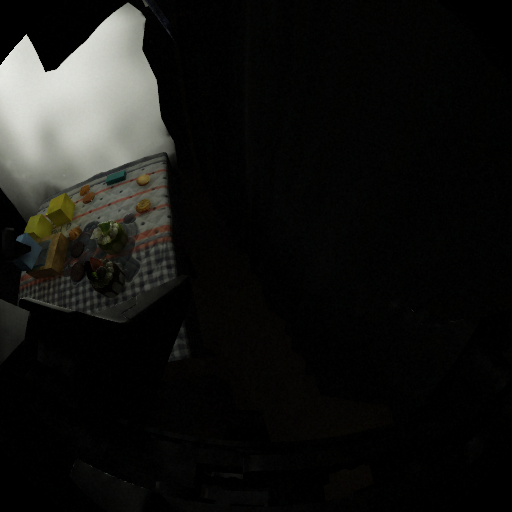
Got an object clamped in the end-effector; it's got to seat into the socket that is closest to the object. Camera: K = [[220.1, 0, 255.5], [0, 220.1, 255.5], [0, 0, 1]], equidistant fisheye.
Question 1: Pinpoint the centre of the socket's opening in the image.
[39, 253]
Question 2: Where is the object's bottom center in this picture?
[32, 260]
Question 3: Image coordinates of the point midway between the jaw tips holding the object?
[26, 251]
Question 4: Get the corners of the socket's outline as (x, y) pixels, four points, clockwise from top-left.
[36, 245], [50, 241], [44, 263], [30, 266]
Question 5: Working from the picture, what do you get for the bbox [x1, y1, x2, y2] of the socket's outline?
[30, 241, 50, 266]
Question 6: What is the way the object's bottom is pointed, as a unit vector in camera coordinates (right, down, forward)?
[0.14, 0.58, 0.80]
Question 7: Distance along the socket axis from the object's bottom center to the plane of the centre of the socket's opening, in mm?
Unclear from this far: about 0 to 59 mm. A closer look would help.
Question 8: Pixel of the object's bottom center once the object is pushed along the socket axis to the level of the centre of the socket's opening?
[36, 262]
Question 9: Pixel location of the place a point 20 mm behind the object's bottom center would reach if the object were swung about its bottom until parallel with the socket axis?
[27, 256]
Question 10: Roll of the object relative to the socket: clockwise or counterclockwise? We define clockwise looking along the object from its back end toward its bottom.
Clockwise
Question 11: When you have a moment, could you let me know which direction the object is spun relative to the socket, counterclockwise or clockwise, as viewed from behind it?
Clockwise
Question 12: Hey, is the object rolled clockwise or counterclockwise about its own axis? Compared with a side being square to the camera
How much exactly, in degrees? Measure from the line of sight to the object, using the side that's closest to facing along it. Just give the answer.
Counterclockwise, 21 degrees
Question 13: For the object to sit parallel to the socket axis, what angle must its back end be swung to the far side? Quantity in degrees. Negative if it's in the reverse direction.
-12
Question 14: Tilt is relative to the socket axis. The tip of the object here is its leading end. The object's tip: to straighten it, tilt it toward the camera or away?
Away, by 12°.
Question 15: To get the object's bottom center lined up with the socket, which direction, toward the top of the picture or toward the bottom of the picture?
Up
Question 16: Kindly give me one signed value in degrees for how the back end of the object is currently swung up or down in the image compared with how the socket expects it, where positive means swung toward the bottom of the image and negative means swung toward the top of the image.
-5°
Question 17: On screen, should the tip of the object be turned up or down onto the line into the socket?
up
